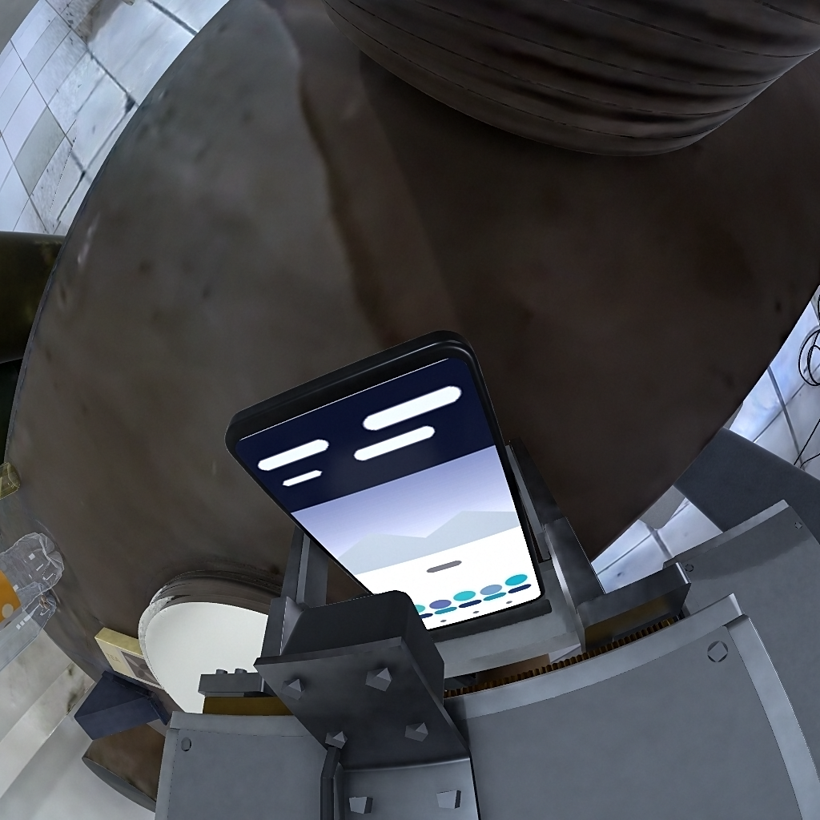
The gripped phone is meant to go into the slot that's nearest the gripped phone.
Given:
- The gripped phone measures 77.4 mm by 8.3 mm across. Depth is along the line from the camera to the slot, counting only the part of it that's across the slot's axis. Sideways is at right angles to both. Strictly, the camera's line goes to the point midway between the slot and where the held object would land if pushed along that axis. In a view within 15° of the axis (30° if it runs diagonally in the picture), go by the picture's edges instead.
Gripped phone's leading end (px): (479, 612)
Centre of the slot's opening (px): (482, 625)
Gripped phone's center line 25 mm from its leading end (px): (468, 597)
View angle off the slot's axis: 26°
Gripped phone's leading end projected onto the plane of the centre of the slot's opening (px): (480, 614)
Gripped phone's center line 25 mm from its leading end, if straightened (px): (467, 594)

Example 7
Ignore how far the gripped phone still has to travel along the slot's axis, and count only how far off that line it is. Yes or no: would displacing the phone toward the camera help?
Yes

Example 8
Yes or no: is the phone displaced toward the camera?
No

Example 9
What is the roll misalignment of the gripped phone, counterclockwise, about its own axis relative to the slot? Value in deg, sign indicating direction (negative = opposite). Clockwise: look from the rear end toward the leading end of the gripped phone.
2

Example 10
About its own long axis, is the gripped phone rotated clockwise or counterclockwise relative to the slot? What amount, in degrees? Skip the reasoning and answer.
2° counterclockwise

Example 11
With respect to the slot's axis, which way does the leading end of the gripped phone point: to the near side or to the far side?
Far side

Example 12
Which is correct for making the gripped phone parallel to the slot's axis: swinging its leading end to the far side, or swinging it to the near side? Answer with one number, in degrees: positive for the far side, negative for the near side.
-3
